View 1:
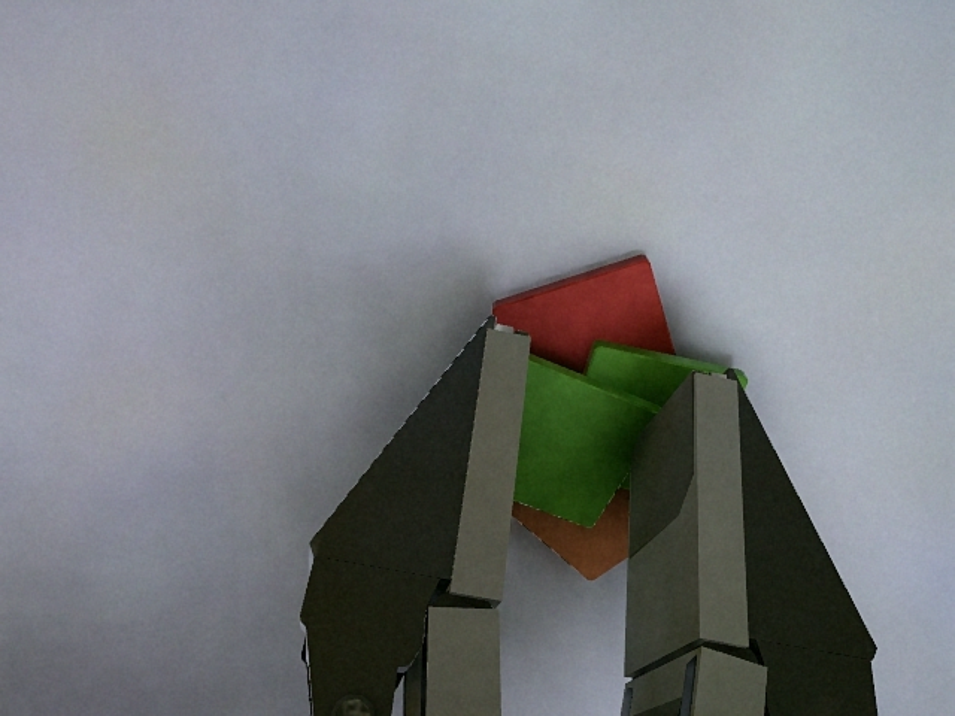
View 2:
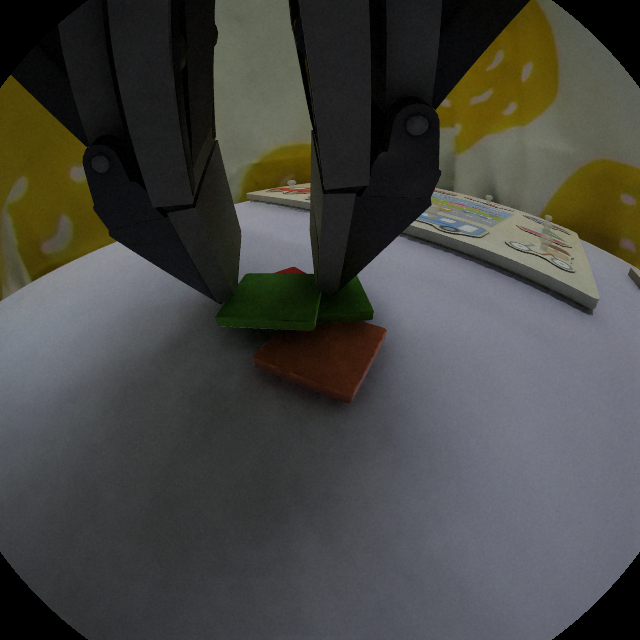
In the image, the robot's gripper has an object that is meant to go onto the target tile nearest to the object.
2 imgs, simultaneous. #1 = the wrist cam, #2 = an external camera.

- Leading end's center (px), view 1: (557, 438)
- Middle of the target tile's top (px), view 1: (648, 429)
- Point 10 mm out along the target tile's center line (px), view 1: (658, 464)
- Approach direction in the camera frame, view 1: [0.01, -0.48, 0.88]
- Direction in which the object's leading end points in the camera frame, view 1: [0.02, -0.48, 0.88]
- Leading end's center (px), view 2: (274, 302)
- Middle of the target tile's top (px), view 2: (322, 290)
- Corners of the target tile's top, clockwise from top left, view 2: (281, 275), (355, 271), (375, 311), (278, 317)
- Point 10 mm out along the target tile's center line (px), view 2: (322, 260)
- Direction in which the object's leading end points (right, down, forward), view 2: [0.02, 0.82, 0.58]
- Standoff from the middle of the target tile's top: 0.3 mm
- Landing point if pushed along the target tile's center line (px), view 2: (274, 302)
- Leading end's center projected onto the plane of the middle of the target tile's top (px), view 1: (557, 437)
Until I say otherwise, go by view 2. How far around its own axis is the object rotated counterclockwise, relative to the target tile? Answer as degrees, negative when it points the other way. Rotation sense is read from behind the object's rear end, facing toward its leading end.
-11
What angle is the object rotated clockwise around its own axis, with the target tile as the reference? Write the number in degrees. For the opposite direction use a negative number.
+11
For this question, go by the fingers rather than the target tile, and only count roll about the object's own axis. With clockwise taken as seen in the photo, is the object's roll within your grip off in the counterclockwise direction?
No
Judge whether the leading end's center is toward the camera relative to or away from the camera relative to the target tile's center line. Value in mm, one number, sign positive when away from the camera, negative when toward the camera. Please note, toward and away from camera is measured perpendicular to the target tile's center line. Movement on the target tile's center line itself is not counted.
-5.2
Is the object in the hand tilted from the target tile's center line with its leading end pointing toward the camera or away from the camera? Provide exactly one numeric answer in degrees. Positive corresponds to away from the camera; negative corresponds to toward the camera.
0
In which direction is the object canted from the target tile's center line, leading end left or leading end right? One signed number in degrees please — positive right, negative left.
0
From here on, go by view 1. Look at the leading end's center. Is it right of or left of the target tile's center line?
Left
